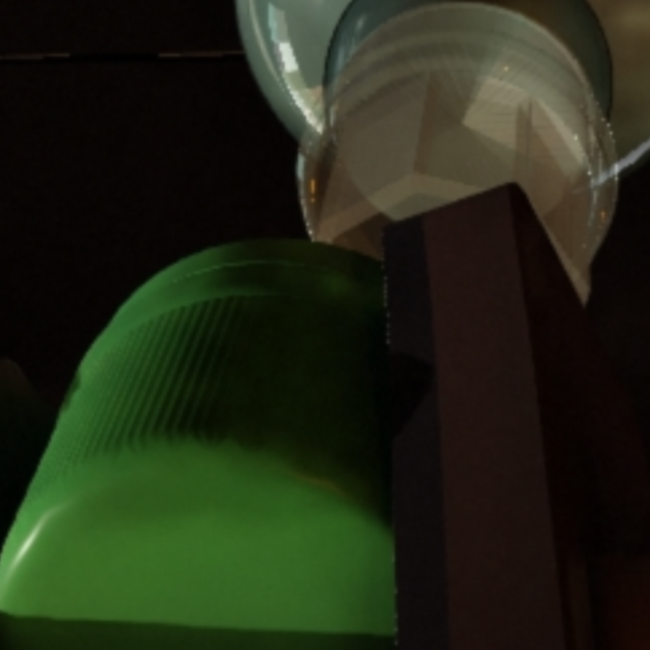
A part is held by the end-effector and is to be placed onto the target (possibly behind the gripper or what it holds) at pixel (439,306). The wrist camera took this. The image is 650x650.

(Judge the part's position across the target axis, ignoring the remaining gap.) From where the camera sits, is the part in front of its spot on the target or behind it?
in front

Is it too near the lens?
Yes

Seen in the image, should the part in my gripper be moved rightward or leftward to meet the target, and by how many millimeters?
Rightward, 8 mm
